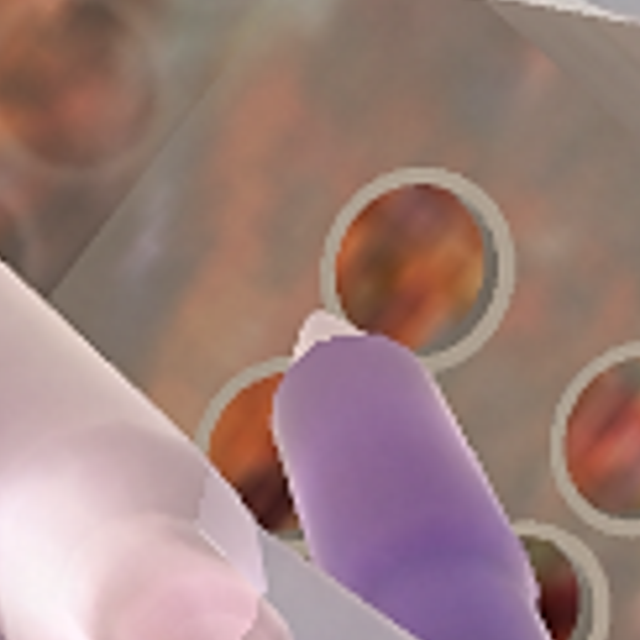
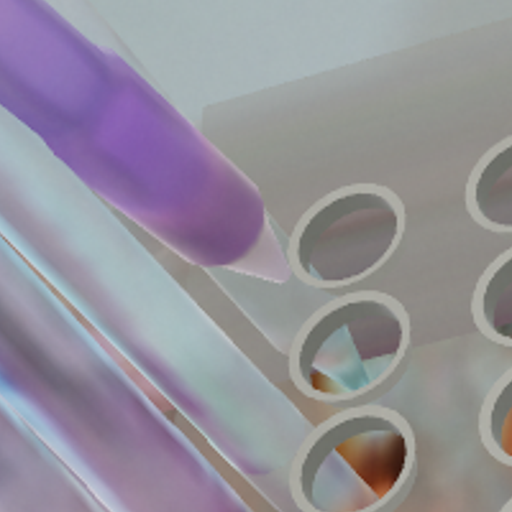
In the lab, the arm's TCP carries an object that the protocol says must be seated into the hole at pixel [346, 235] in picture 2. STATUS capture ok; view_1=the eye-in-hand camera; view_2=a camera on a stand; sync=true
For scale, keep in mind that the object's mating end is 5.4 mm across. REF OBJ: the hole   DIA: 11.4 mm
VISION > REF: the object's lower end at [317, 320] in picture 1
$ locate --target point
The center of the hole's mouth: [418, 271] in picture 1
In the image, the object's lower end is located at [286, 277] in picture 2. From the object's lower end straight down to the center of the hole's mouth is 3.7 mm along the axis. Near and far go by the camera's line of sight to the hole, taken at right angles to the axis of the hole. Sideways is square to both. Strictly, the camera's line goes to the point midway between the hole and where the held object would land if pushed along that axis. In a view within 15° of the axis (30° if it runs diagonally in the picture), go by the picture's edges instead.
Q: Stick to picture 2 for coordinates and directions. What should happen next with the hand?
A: Tilt the object's tail end 7 degrees right and 12 degrees away from the camera, pivoting on its leading end. Move the object 8 mm right and 4 mm away from the camera. Then slide it straight in.

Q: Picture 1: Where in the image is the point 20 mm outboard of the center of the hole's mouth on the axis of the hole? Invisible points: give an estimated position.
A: [525, 321]

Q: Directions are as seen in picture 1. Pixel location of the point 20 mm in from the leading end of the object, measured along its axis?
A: [365, 437]

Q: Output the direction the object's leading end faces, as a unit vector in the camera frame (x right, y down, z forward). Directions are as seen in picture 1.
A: [-0.19, -0.49, 0.85]

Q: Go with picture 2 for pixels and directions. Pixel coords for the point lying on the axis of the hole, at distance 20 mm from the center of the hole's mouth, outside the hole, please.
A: [263, 119]

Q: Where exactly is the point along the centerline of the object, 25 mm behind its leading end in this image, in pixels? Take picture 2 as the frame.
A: [174, 182]

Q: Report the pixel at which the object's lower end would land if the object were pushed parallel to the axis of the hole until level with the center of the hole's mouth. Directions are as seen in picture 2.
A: [301, 297]

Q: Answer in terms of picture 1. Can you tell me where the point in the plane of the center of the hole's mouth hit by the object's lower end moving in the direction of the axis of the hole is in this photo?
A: [300, 311]

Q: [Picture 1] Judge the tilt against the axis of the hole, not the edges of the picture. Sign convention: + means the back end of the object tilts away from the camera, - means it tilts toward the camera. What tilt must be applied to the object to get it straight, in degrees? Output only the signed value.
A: +3

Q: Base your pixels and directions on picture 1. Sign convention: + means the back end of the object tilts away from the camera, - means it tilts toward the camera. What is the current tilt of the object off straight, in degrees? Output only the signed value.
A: -3

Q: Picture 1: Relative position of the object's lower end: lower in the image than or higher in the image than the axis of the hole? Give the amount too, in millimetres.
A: 6 mm lower

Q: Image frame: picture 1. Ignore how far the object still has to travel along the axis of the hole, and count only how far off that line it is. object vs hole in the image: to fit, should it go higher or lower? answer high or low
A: high

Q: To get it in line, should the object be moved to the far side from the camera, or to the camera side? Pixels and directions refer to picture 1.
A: To the far side from the camera, 6 mm.
